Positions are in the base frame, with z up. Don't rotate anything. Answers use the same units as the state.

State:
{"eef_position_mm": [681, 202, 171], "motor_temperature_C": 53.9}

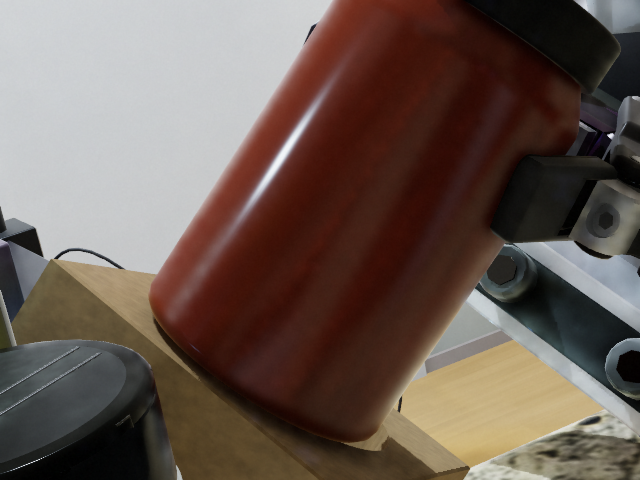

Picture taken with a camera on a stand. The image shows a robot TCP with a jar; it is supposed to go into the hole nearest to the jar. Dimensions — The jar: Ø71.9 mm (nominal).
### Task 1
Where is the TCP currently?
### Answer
[681, 202, 171]
